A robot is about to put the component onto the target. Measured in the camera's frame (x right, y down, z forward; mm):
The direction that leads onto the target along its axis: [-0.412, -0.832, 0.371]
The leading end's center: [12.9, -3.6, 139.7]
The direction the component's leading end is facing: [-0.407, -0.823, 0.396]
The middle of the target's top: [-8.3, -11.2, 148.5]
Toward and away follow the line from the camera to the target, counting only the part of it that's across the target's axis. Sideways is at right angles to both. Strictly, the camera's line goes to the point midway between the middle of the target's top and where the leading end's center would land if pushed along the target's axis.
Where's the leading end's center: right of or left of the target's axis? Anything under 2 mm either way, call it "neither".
Right
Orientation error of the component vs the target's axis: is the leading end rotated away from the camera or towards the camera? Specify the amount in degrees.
2° away
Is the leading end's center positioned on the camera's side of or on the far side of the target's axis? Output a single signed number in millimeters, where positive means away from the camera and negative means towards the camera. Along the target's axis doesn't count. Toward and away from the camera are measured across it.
-2
